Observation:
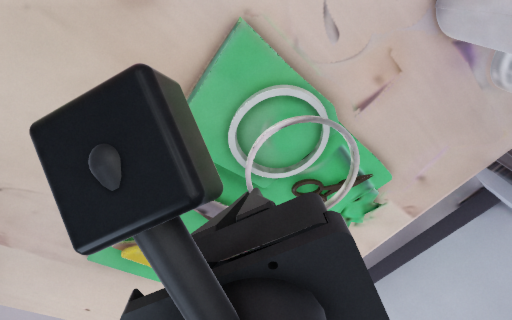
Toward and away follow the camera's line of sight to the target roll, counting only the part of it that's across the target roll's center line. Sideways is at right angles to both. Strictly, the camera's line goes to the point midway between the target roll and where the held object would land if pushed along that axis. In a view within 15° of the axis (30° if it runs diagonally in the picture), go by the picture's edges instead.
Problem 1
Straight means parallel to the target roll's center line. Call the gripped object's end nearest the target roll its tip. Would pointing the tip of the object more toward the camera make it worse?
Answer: No
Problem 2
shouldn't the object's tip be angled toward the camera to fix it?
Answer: yes
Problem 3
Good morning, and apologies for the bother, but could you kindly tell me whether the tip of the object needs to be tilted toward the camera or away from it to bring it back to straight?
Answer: Toward
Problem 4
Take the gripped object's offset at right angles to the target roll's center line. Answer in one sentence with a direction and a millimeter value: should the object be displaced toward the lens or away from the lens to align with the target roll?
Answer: It should be displaced 9.6 mm toward the lens.
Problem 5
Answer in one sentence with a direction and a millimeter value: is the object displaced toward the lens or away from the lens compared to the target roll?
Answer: It is displaced 9.6 mm away from the lens.
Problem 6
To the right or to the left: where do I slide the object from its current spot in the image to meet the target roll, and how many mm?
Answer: To the left, 4.8 mm
